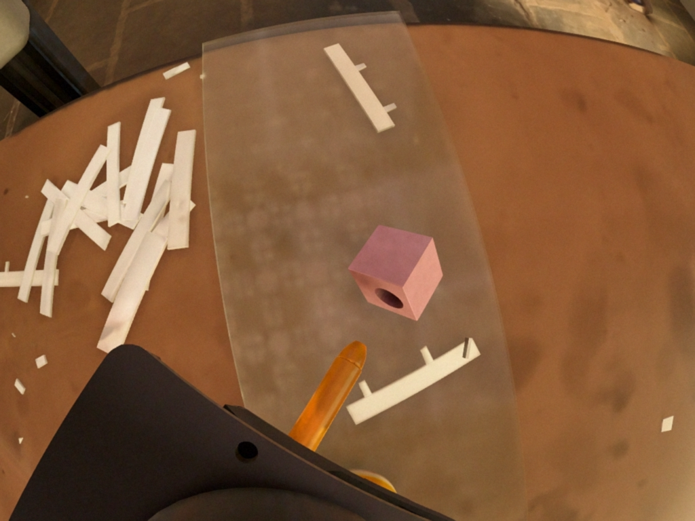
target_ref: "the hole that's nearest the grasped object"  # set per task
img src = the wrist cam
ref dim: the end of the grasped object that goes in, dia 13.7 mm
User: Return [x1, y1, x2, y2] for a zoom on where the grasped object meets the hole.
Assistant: [210, 230, 440, 460]
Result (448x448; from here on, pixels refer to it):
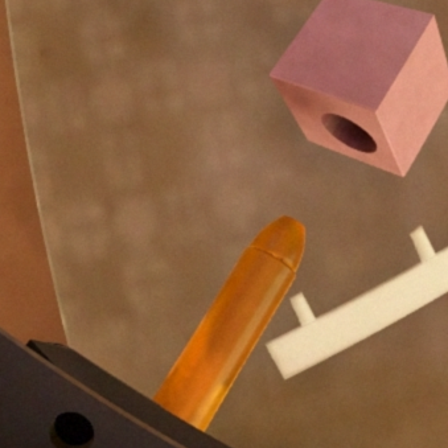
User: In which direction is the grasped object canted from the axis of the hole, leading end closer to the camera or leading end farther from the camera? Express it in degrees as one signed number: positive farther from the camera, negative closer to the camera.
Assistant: 4
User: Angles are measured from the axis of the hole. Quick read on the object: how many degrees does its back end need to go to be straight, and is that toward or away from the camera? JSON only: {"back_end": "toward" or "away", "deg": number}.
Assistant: {"back_end": "away", "deg": 4}
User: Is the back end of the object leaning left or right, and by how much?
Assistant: Right, 3°
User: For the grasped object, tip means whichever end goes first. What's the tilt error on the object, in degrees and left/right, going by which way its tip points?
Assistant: 3° left
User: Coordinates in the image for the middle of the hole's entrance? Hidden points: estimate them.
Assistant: (348, 133)
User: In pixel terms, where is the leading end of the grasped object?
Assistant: (293, 222)
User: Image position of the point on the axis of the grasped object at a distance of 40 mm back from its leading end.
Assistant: (208, 365)
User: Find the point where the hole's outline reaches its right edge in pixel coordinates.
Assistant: (376, 150)
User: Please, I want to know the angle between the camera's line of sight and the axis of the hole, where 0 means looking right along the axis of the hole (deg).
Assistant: 69 deg
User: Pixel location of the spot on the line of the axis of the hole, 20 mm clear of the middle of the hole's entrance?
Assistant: (307, 197)
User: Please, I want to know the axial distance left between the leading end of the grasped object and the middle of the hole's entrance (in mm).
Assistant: 27 mm
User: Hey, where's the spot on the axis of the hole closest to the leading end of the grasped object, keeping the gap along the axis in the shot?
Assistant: (292, 221)
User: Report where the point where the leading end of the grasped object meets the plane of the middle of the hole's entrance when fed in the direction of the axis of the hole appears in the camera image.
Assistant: (350, 134)
